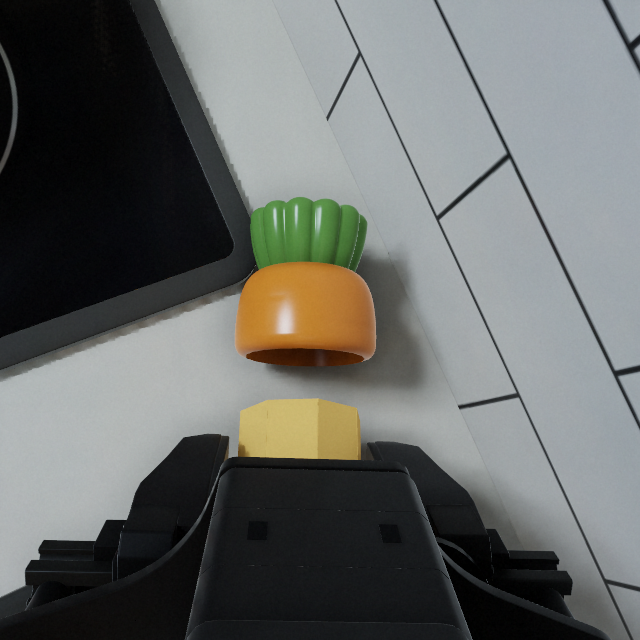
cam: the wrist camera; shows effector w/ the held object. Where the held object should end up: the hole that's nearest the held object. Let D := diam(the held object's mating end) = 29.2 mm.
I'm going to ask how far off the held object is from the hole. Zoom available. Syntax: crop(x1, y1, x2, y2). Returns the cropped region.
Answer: crop(170, 240, 430, 500)
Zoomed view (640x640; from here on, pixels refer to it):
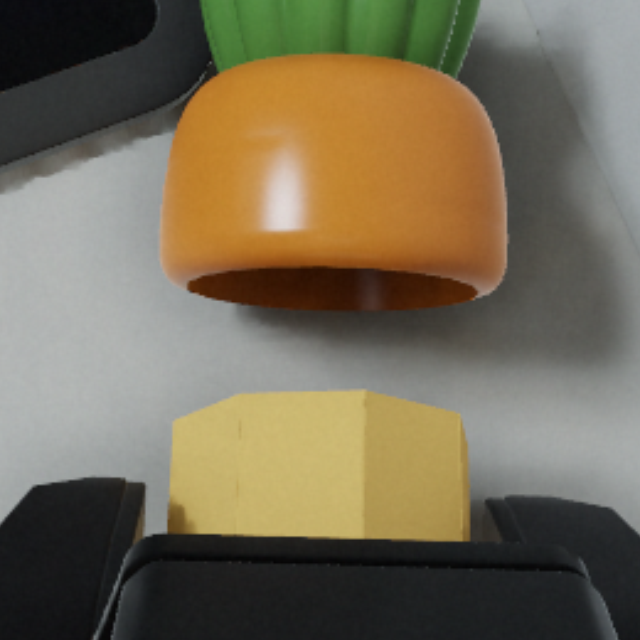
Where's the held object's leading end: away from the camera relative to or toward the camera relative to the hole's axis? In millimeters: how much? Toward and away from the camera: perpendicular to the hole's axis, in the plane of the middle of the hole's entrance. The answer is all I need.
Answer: 0 mm
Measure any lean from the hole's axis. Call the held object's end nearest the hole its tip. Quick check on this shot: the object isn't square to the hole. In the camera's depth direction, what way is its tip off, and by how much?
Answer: Away from the camera, 12°
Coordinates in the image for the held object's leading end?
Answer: (324, 432)
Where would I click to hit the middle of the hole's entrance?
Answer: (332, 290)
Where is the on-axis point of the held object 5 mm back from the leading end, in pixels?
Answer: (323, 480)
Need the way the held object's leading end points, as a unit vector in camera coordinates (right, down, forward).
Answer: [0.01, -0.92, 0.40]
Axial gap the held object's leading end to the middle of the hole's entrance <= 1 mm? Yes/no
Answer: no
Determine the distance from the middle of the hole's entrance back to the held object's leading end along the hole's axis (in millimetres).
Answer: 15 mm
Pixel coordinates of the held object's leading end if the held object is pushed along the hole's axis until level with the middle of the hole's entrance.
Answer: (327, 290)
